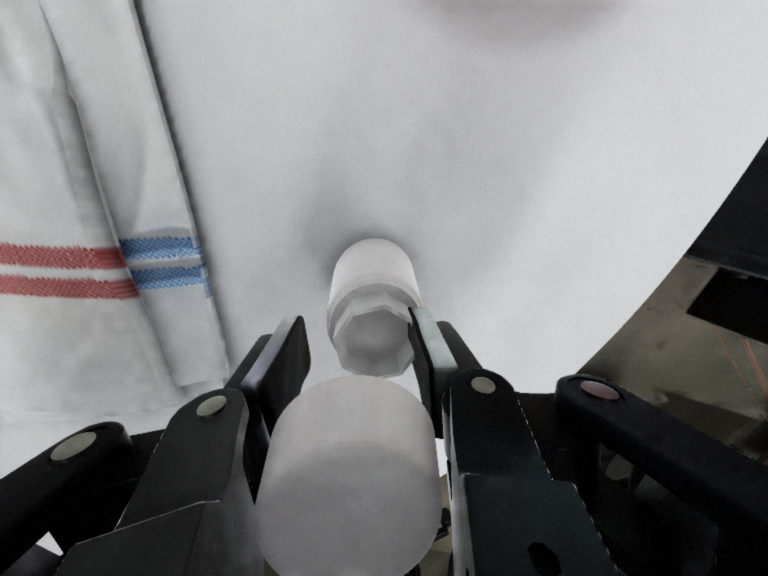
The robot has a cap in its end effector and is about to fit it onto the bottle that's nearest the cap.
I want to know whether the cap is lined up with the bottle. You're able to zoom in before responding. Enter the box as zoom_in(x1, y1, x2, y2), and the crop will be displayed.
zoom_in(130, 136, 570, 576)
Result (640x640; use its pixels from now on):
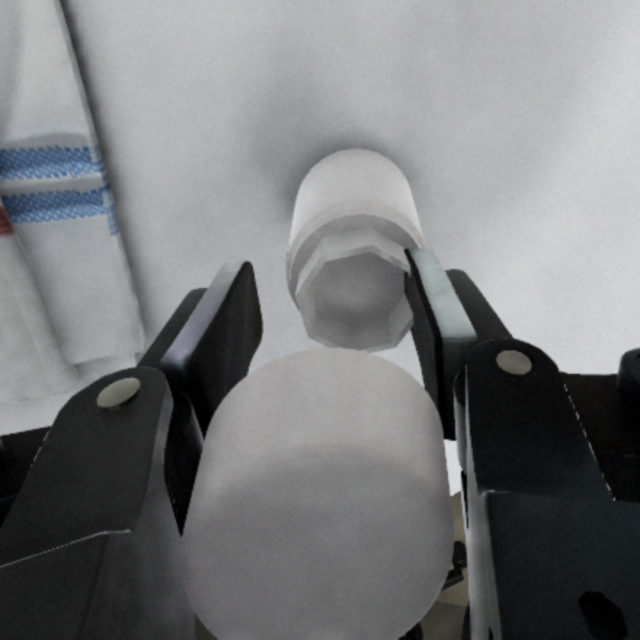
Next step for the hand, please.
Tilt the cap's back end 5 deg farther from the camera, pivoting on its leading end. Move the cap 6 mm right and 3 mm closer to the camera. Then slide it straight on.
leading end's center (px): (325, 458)
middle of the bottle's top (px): (360, 304)
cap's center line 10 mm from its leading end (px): (322, 532)
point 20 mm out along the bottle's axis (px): (365, 367)
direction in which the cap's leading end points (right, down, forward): [-0.07, -0.25, 0.97]
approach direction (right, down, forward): [-0.07, -0.33, 0.94]
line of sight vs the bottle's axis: 32 deg
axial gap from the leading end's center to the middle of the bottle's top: 34 mm
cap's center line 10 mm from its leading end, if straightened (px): (322, 537)
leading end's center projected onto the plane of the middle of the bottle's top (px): (331, 316)
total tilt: 5 deg
